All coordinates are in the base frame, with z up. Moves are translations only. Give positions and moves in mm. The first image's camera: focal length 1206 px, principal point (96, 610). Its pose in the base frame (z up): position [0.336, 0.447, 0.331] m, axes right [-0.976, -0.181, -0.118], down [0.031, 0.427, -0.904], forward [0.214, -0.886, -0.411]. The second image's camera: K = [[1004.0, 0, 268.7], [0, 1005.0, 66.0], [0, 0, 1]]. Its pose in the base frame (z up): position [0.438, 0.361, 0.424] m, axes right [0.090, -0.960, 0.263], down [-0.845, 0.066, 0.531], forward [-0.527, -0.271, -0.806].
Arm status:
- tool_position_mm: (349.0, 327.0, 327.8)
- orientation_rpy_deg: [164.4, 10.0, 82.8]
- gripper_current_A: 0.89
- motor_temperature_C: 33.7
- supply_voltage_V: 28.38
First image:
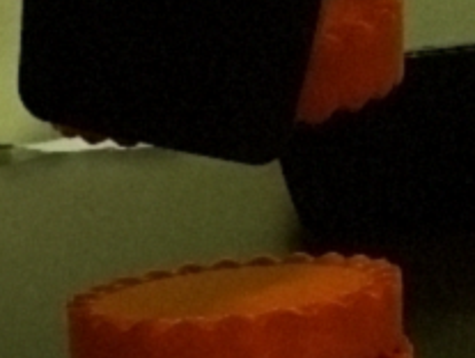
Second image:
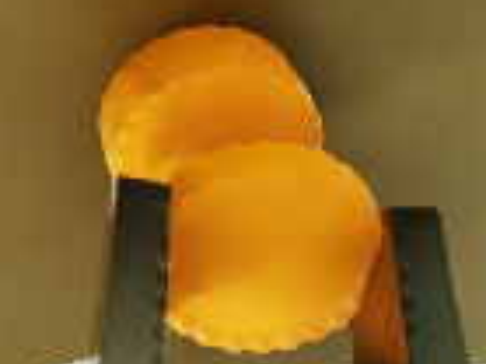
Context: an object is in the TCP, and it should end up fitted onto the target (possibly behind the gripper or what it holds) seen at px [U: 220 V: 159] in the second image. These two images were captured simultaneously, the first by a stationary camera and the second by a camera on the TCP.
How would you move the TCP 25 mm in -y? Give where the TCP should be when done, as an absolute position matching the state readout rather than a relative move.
(349.0, 302.0, 327.8)

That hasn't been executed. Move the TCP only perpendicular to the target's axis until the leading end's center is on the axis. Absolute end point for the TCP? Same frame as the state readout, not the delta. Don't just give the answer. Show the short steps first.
Now at (349.0, 327.0, 327.8)
Move by (0.5, 1.8, 0.0)
x: 349.0 + 0.5 = 349.5
y: 327.0 + 1.8 = 328.8
z: 327.8 + 0.0 = 327.8
Answer: (349.5, 328.8, 327.8)
